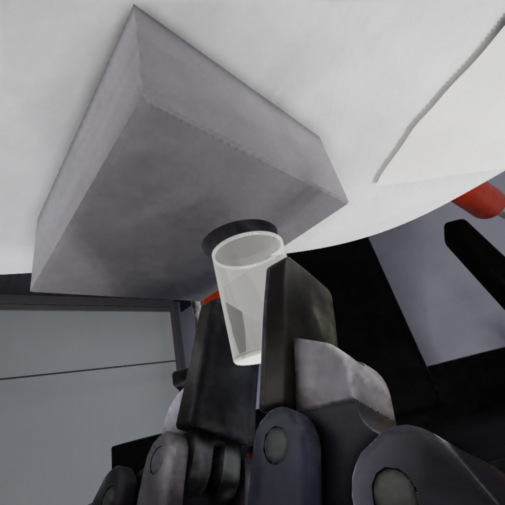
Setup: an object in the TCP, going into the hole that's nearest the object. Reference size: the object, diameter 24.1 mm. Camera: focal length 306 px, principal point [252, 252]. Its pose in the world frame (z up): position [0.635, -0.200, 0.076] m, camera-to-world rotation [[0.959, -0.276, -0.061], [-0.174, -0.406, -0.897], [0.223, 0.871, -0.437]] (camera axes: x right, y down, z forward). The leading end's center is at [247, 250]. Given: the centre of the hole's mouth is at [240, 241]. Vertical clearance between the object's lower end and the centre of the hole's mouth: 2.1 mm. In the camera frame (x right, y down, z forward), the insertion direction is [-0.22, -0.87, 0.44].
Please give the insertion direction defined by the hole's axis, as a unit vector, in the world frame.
[0.00, 0.00, -1.00]
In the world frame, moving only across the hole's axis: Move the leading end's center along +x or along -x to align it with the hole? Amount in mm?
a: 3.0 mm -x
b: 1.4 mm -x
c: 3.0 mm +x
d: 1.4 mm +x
b
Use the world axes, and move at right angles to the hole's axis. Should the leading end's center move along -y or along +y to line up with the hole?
+y
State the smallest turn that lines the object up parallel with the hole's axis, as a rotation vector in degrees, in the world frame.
[1, 1, 0]
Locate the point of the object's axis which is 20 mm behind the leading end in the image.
[261, 308]
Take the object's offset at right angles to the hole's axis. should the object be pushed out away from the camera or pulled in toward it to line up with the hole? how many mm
pulled in toward the camera, 3.4 mm
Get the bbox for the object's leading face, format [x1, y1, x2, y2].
[211, 230, 283, 267]
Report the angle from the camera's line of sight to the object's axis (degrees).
63 degrees
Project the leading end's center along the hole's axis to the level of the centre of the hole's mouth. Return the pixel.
[246, 245]
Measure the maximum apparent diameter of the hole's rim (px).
78 px
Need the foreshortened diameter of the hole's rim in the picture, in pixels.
37 px
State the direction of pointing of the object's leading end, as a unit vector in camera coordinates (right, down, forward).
[-0.21, -0.87, 0.45]
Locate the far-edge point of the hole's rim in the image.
[244, 257]
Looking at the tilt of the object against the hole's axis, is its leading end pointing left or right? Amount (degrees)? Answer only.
Right, 1 degree
